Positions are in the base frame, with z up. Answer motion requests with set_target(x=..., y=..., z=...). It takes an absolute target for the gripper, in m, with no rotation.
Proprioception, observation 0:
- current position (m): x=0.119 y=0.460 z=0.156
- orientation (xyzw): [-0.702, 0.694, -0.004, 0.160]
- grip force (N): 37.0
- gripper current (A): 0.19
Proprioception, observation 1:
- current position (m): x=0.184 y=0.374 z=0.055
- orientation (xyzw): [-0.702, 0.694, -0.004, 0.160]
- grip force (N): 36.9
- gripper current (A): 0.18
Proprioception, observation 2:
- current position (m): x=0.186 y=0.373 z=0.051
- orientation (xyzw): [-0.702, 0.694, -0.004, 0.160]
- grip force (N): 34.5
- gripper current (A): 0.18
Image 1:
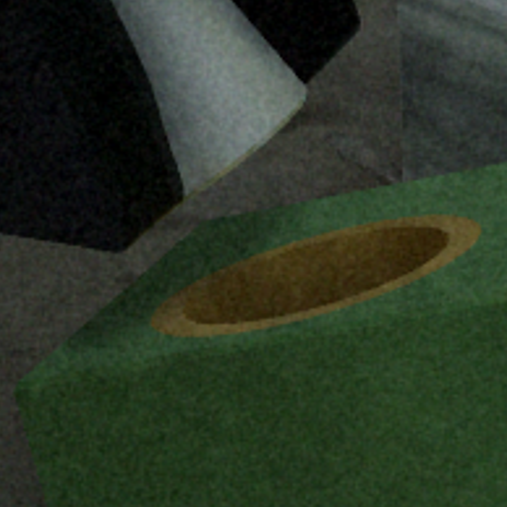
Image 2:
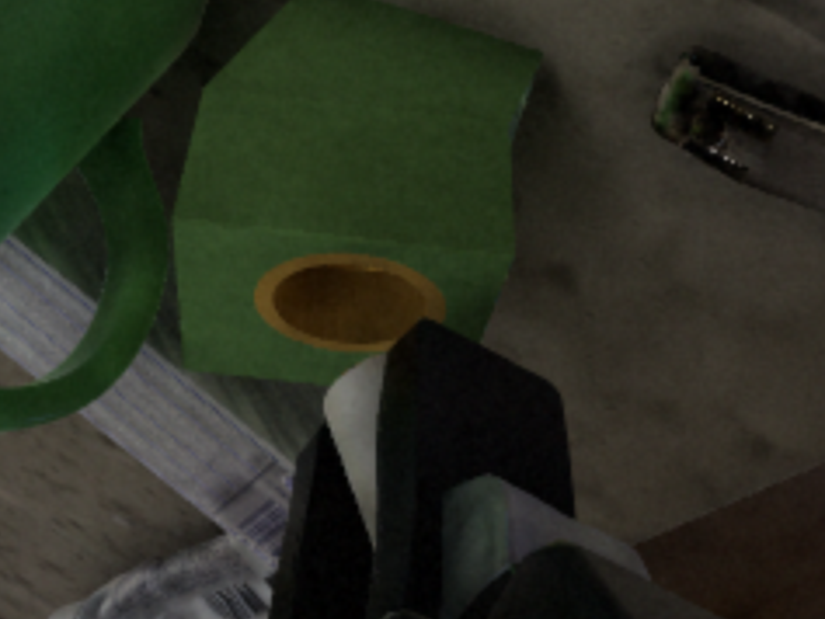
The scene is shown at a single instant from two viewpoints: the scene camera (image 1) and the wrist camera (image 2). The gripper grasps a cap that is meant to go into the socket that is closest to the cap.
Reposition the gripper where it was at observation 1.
set_target(x=0.184, y=0.374, z=0.055)
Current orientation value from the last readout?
[-0.702, 0.694, -0.004, 0.160]
